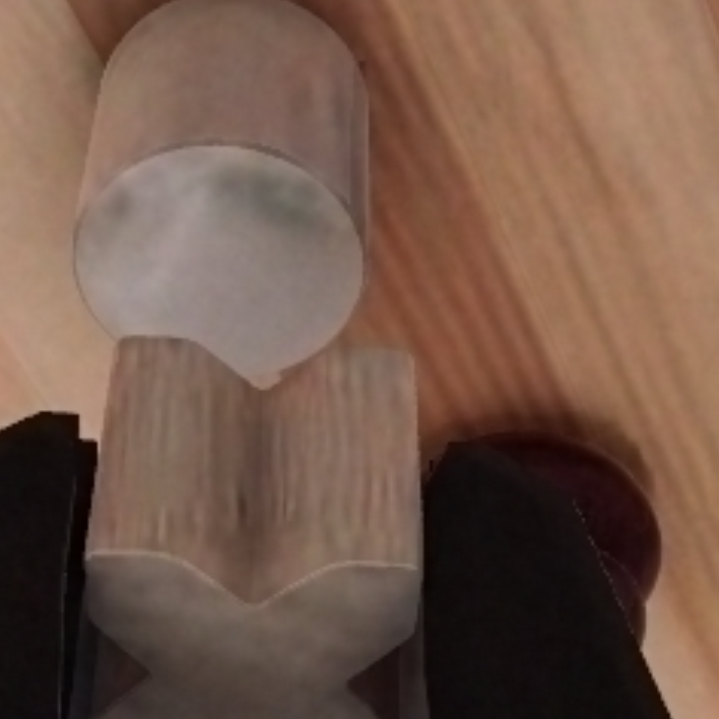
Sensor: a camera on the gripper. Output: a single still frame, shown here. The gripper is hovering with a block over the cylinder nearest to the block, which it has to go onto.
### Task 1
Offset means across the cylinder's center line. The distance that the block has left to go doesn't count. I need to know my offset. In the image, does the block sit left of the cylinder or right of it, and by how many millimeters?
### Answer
Right of it, 4.8 mm
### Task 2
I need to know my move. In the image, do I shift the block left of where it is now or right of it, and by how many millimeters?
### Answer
Left of it, 4.8 mm
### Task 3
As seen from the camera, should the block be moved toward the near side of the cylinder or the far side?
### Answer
far
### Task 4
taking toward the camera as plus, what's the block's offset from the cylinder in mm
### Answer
+4.3 mm
